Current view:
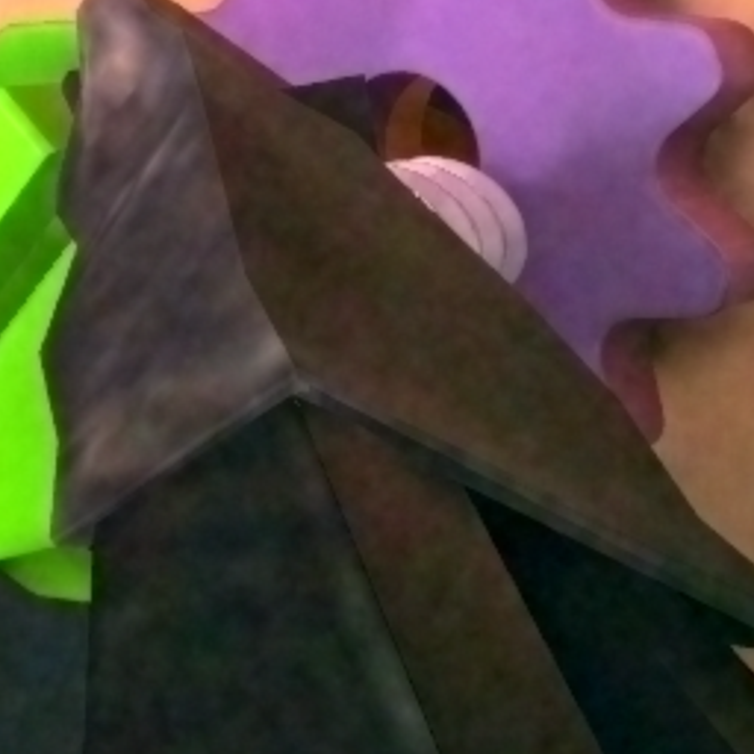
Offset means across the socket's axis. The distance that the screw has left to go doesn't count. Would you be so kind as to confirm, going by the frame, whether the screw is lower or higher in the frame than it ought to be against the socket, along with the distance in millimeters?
Lower, 6.3 mm
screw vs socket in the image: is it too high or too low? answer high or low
low
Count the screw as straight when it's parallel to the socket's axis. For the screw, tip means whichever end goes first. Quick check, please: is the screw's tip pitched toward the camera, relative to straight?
No
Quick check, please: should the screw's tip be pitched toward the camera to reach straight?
Yes
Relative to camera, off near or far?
Near
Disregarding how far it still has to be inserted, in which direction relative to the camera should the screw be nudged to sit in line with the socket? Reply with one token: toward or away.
away
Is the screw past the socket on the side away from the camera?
No
